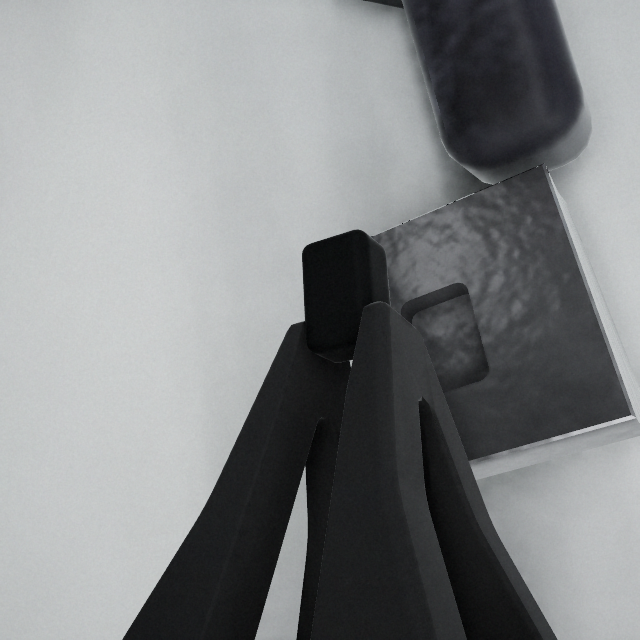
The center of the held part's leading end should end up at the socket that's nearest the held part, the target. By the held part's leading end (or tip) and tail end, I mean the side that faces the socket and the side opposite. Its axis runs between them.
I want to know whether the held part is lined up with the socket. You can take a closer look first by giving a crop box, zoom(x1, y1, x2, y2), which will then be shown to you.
zoom(270, 280, 580, 590)
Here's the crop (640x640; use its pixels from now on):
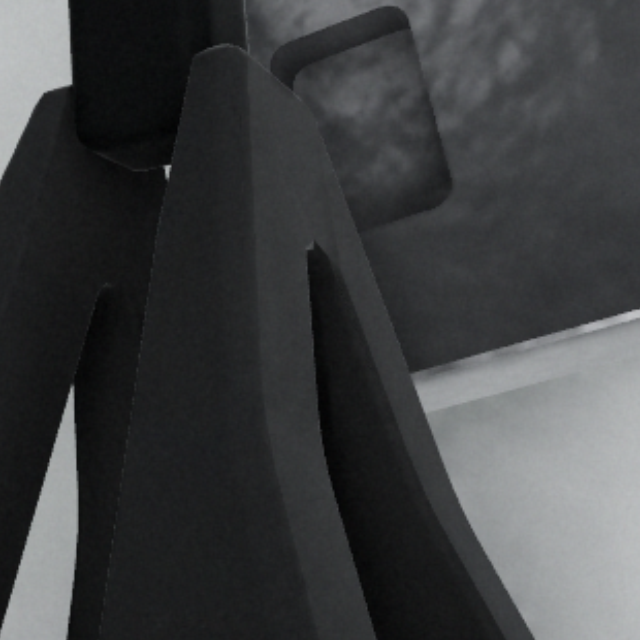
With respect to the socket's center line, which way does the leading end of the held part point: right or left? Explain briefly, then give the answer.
Leading end at [188, 54]
10 mm back along its center line: [127, 15]
If it were straight, that would be at [131, 5]
The difference has a component of 4.1 px left
At about 12.04 px/mm, that's 4.1 / 12.04 = 0.3 mm
Its tail end leans asin(0.3 / 10) = 2° that way, so its leading end points right
So: Right
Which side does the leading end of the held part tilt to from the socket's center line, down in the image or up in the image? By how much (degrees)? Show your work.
Leading end at [188, 54]
10 mm back along its center line: [127, 15]
If it were straight, that would be at [131, 5]
The difference has a component of 8.8 px down in the image
At about 11.87 px/mm, that's 8.8 / 11.87 = 0.7 mm
Its tail end leans asin(0.7 / 10) = 4° that way, so its leading end points up in the image
So: 4 degrees up
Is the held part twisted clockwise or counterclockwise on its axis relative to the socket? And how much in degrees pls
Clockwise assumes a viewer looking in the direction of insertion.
8 degrees clockwise
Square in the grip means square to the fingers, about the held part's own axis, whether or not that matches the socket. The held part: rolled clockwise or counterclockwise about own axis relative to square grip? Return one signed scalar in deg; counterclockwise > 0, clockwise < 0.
0
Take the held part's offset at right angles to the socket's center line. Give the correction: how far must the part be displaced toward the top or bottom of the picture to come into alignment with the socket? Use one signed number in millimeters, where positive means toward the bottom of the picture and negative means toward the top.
-4.0 mm
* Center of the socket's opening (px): [356, 121]
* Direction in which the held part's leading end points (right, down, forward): [0.51, 0.28, 0.82]
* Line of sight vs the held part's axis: 33 degrees
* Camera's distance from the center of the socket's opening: 15.0 cm
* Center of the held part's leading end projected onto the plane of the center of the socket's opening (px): [322, 167]
